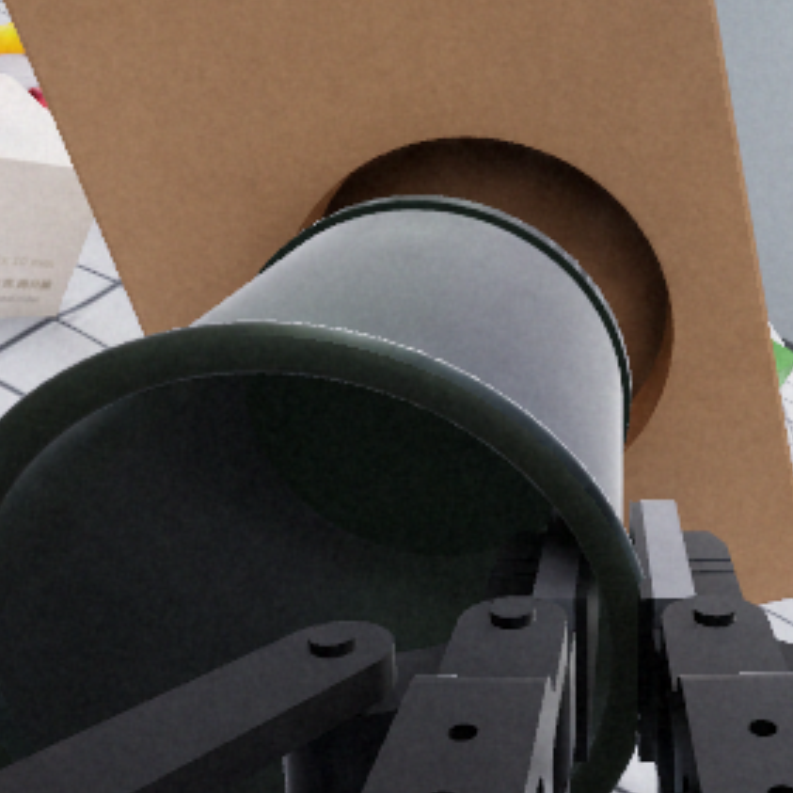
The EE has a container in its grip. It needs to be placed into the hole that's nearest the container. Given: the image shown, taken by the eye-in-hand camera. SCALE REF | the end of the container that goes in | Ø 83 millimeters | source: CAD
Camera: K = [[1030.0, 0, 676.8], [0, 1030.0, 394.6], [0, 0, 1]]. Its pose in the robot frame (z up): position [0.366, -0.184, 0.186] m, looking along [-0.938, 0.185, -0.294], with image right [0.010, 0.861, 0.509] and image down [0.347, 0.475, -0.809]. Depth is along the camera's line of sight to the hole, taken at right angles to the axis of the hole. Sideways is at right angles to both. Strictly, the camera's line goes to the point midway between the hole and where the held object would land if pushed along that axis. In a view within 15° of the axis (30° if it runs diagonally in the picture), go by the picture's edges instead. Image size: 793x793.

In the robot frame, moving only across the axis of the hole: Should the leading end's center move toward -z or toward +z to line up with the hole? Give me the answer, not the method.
+z

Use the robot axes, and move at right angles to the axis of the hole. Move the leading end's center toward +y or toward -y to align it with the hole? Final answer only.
+y

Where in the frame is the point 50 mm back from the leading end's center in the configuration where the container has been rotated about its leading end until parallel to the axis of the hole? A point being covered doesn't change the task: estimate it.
(390, 501)

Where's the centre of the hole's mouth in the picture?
(478, 336)

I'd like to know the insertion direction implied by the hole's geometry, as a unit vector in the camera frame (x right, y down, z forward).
[-0.07, -0.38, 0.92]

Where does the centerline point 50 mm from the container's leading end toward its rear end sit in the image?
(383, 500)

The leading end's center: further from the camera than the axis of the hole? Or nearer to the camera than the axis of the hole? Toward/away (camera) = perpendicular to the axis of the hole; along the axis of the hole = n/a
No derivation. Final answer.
Further

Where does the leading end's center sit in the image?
(435, 390)

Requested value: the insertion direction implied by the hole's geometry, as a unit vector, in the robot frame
[-1.00, -0.07, 0.00]

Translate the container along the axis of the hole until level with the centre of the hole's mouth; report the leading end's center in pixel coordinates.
(441, 373)
